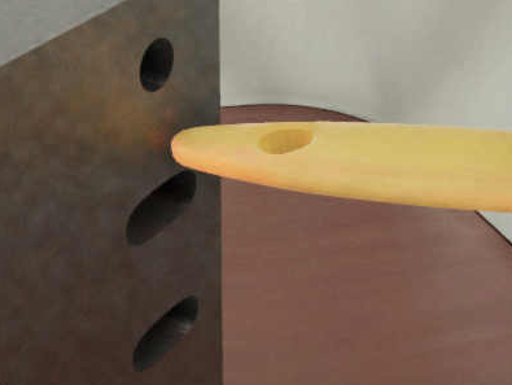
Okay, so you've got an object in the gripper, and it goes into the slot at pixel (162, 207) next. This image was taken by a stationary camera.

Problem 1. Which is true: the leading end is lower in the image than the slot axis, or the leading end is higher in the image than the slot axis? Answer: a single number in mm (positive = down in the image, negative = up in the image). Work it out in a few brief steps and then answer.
Leading end at [174, 145], slot at [162, 207]
Gap along the axis ≈ 1.8 mm
Pushed straight in, it lands at [163, 141]
Its miss has a component of 62.3 px up in the image
Scale that way ≈ 6.96 px/mm
Offset = 62.3 / 6.96 = 9.0 mm
Final answer: -9.0
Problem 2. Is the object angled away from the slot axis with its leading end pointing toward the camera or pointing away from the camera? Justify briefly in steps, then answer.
If it were straight, the object would be seen about 59° from end-on
It's seen about 62° from end-on
Its rear end leans 62 - 59 = 3° away from the camera, so its leading end points toward the camera
Final answer: toward
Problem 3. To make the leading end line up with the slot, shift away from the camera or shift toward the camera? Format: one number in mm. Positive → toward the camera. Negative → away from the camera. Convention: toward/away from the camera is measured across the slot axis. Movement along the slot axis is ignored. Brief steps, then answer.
Leading end at [174, 145], slot at [162, 207]
Gap along the axis ≈ 1.8 mm
Pushed straight in, it lands at [163, 141]
Its miss has a component of 20.5 px toward the camera
Scale that way ≈ 3.66 px/mm
Offset = 20.5 / 3.66 = 5.6 mm
Final answer: -5.6
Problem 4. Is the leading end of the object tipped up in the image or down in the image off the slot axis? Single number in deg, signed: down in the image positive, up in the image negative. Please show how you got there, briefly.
Leading end at [174, 145]
30 mm back along its center line: [373, 160]
If it were straight, that would be at [359, 207]
The difference has a component of 49.4 px up in the image
At about 7.4 px/mm, that's 49.4 / 7.4 = 6.7 mm
Its rear end leans asin(6.7 / 30) = 13° that way, so its leading end points down in the image
Final answer: 13
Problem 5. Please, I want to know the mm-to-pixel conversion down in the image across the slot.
6.9
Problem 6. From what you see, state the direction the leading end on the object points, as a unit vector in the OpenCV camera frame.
[-0.96, -0.08, 0.27]
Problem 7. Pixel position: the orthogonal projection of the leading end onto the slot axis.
[172, 210]
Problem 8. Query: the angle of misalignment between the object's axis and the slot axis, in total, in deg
13 deg
